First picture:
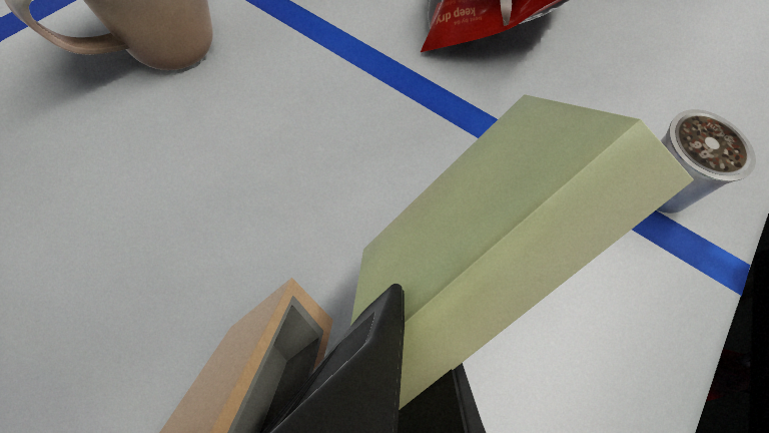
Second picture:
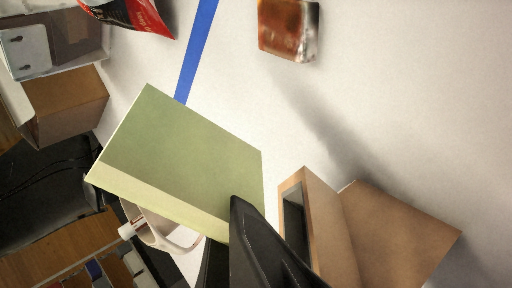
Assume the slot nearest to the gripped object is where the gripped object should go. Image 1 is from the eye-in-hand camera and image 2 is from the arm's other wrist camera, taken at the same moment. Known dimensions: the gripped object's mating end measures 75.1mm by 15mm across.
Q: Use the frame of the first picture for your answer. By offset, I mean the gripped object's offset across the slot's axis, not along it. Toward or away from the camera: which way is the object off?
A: Away from the camera
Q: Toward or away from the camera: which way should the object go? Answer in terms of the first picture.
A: Toward the camera
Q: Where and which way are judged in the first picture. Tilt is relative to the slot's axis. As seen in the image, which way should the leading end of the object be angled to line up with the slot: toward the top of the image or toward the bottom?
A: top
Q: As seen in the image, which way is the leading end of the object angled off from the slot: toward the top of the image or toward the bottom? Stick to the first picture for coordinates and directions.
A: bottom
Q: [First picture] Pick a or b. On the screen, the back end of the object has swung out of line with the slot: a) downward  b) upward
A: b
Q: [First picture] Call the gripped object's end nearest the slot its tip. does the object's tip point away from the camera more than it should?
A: yes
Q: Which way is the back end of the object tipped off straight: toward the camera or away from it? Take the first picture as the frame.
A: The back end is tipped toward the camera.
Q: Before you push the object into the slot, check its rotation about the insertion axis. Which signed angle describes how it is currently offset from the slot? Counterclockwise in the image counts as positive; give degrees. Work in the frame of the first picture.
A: +1.8°
